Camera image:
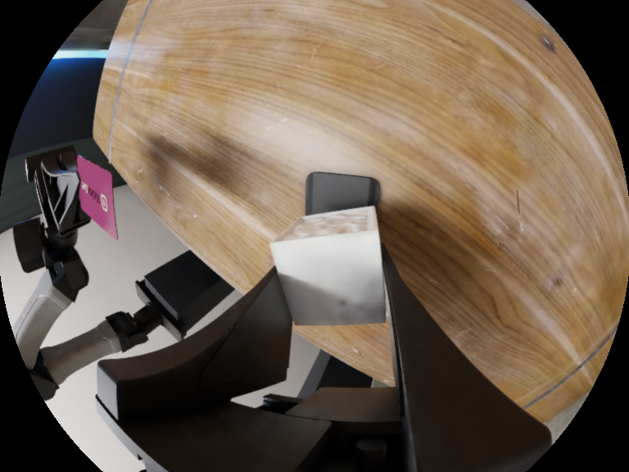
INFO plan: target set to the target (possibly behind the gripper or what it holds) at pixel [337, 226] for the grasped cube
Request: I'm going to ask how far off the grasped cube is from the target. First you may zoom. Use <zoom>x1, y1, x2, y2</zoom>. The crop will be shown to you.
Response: <zoom>290, 150, 470, 330</zoom>
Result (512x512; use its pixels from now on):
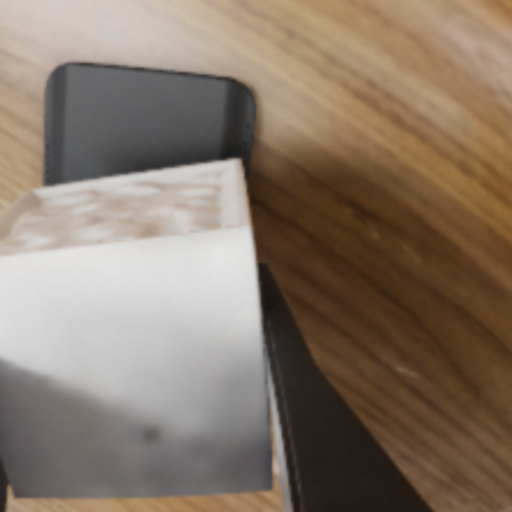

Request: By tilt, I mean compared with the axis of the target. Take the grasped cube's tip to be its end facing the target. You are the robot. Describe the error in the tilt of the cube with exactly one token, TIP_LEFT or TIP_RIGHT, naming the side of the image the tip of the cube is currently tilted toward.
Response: TIP_LEFT

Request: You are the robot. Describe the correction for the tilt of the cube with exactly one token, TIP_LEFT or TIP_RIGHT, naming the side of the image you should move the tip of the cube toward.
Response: TIP_RIGHT

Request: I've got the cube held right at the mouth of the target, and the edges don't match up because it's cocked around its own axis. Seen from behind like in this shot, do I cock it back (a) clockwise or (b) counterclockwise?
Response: a

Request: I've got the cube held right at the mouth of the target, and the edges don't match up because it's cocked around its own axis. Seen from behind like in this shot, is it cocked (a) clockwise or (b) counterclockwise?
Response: b

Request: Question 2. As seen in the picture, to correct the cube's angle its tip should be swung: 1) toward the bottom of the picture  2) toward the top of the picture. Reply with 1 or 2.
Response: 2

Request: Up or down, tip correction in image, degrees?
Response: Up 2°

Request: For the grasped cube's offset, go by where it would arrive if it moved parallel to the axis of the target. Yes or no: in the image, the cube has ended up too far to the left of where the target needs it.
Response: No

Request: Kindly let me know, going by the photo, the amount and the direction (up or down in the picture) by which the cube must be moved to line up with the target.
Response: Up, 2.1 mm

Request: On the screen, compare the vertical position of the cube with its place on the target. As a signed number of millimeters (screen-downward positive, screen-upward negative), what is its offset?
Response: +2.1 mm
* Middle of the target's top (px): (134, 218)
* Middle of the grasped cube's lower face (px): (149, 275)
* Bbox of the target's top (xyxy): [52, 61, 235, 361]
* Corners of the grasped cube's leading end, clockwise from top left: (26, 189), (241, 157), (264, 357), (70, 373)
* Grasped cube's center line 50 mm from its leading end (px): (117, 380)
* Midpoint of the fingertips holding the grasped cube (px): (123, 287)
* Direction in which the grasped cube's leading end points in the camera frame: [0.23, -0.33, 0.91]
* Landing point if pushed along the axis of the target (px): (176, 230)
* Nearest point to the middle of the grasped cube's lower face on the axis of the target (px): (99, 260)
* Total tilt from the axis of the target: 8°
